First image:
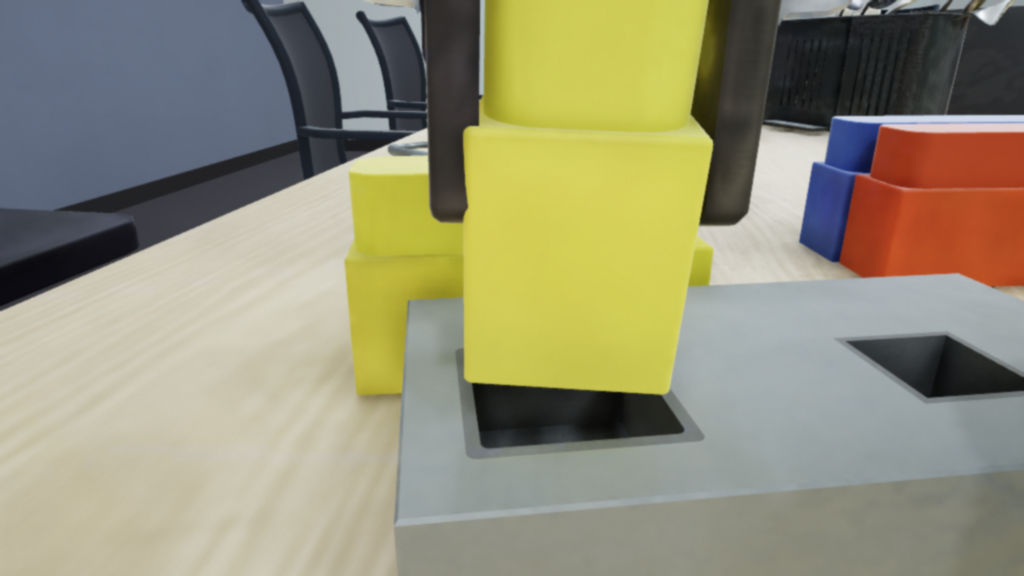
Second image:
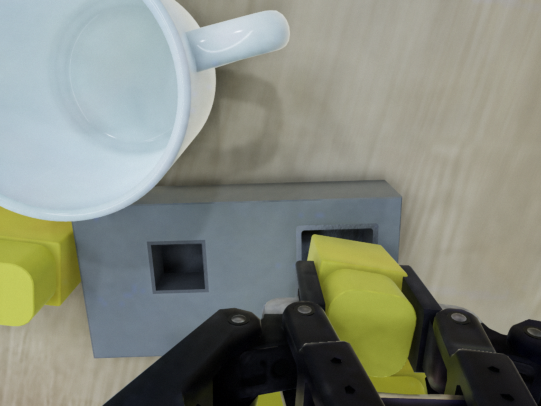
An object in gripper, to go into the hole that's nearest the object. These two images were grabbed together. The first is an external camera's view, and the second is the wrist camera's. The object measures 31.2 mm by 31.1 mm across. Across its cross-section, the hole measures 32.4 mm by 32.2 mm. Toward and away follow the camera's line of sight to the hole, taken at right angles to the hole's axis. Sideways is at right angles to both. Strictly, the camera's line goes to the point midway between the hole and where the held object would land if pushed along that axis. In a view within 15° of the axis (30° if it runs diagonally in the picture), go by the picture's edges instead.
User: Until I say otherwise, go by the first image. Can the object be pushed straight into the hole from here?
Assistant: No. Swing the object's tail end 2 degrees left and 7 degrees farther from the camera, pivoting on its leading end. Roll it 11 degrees counterclockwise, as seen from its tail end. Shift the object 0.5 mm closer to the camera. Then slide it straight in.

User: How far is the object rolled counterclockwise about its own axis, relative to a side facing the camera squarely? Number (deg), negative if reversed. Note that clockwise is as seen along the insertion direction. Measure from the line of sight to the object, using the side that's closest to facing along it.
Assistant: +3

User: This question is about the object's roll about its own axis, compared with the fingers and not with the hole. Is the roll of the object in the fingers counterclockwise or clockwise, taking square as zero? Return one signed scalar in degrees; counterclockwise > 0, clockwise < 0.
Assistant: -7
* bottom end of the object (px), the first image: (565, 334)
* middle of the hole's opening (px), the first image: (564, 388)
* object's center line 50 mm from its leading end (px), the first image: (590, 19)
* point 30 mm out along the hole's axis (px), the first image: (569, 223)
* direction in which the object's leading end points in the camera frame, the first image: [-0.03, 0.88, 0.47]
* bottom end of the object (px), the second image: (340, 273)
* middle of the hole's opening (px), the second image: (336, 262)
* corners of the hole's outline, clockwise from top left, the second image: (301, 230), (373, 228), (370, 293), (301, 295)
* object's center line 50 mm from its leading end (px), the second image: (363, 322)
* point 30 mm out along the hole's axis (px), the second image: (348, 294)
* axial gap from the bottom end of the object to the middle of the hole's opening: 10.2 mm
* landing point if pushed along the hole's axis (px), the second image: (336, 263)
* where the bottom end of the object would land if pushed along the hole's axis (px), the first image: (563, 386)
